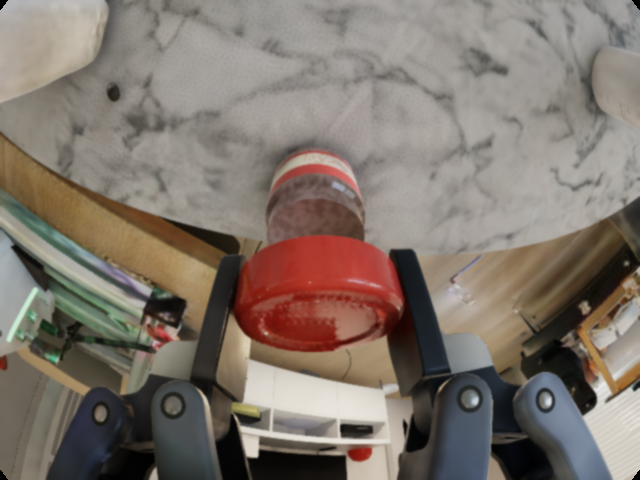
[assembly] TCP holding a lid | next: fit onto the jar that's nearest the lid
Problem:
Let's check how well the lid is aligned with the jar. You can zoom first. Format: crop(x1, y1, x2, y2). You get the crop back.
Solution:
crop(140, 40, 460, 360)
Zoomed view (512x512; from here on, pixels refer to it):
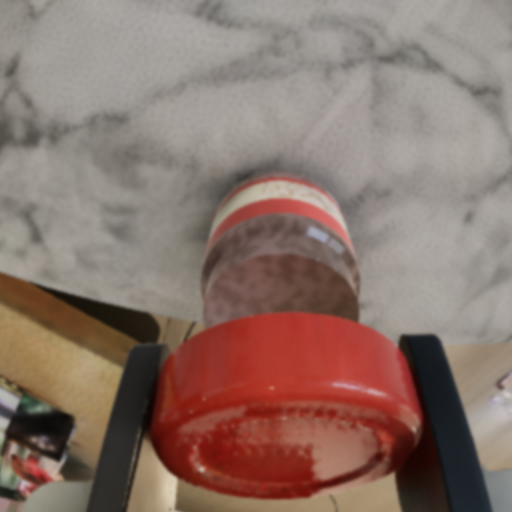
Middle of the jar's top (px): (281, 321)
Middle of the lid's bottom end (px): (284, 394)
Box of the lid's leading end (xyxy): [158, 311, 409, 445]
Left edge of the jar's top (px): (202, 323)
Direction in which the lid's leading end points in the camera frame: [-0.04, -0.76, 0.65]
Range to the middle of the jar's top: 10.9 cm
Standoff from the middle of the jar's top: 35 mm
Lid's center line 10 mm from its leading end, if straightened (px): (285, 441)
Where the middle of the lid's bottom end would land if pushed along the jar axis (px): (282, 282)
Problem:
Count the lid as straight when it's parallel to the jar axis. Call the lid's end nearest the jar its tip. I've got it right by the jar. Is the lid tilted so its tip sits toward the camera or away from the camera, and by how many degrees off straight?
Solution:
Tip toward the camera, 10°
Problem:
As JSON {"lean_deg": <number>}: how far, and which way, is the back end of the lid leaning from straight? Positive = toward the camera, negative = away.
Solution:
{"lean_deg": -10}
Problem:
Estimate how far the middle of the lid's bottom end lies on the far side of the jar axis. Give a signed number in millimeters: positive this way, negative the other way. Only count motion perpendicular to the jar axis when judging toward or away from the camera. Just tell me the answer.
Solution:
-12
